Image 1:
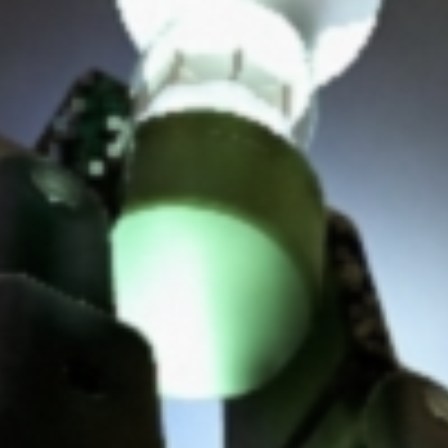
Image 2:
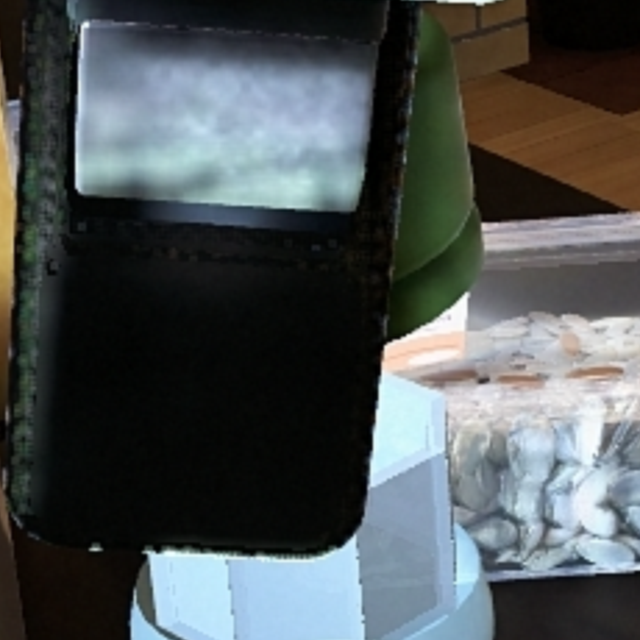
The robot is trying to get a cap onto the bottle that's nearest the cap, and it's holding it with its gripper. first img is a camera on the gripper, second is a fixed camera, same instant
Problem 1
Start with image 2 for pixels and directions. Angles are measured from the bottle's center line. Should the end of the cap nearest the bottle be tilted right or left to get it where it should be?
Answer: left
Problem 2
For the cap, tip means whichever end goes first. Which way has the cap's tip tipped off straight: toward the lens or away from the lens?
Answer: Away from the lens, by 2°.
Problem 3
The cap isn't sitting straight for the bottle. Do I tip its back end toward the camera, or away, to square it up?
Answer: Away
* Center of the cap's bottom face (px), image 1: (206, 210)
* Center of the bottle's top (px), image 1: (211, 160)
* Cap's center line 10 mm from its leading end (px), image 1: (194, 267)
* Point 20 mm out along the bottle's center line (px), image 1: (192, 252)
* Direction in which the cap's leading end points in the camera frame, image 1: [0.05, -0.42, 0.91]
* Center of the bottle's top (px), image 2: (293, 430)
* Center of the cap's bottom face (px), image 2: (281, 283)
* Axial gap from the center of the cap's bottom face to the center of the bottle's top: 11.2 mm
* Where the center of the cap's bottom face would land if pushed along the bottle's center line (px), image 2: (295, 433)
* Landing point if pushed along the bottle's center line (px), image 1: (215, 161)
